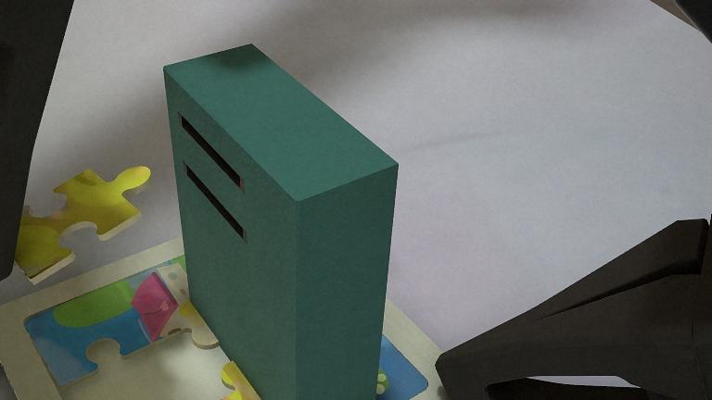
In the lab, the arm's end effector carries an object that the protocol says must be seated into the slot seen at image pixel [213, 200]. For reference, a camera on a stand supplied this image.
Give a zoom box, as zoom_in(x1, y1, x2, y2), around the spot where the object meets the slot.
zoom_in(0, 10, 380, 390)
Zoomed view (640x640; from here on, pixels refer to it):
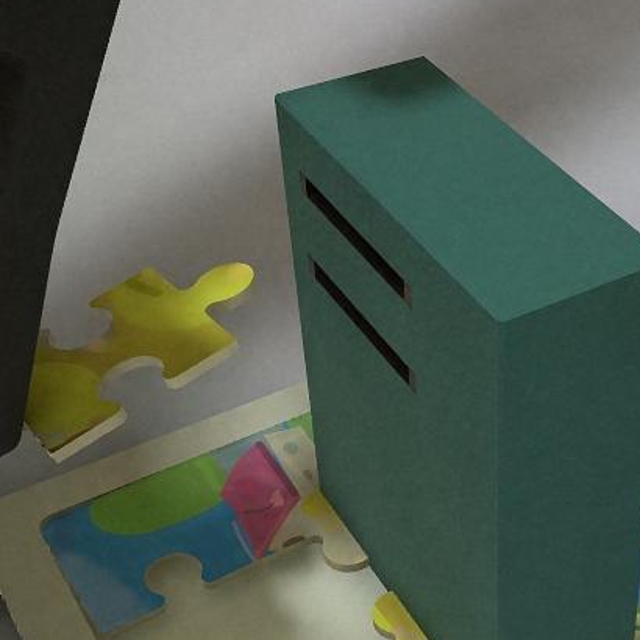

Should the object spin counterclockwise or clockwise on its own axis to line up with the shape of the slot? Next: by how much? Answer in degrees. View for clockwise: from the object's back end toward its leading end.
clockwise, 7 degrees

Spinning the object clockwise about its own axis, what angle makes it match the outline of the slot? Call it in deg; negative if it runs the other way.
7

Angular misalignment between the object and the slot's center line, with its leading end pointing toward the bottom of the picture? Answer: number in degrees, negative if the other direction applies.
-13

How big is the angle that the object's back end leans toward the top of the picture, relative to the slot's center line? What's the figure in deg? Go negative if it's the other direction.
-13

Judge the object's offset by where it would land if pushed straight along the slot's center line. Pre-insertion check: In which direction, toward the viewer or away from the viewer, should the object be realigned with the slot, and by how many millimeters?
Toward the viewer, 14.9 mm

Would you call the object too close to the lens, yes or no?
No

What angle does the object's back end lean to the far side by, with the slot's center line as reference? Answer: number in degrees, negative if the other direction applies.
2

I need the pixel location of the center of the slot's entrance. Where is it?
[359, 320]

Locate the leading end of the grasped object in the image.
[251, 271]

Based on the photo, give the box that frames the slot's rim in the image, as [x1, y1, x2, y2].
[313, 260, 409, 386]

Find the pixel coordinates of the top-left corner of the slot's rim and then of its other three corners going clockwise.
[313, 260], [408, 368], [409, 386], [315, 277]

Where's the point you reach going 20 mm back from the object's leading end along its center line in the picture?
[137, 339]

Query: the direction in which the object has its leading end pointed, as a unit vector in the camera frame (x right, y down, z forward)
[0.74, -0.52, 0.42]

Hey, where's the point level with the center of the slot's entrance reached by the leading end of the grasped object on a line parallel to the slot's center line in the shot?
[303, 254]
